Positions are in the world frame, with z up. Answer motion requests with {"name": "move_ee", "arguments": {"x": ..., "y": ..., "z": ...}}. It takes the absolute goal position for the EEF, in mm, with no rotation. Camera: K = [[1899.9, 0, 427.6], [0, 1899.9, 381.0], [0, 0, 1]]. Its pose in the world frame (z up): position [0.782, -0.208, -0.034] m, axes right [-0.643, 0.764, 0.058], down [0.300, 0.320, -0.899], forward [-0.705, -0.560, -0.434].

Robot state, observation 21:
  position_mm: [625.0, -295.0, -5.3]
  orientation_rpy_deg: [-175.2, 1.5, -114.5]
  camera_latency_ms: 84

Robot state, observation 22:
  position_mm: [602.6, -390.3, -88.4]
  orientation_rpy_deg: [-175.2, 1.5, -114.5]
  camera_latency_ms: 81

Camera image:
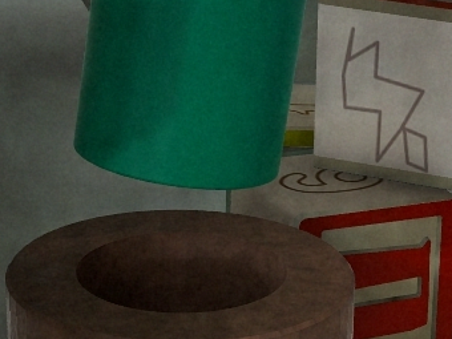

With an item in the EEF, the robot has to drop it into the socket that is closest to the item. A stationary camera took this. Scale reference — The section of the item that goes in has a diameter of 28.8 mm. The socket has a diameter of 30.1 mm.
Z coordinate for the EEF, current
-88.4 mm

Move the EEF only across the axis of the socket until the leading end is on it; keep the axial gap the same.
{"name": "move_ee", "arguments": {"x": 602.0, "y": -389.8, "z": -88.4}}
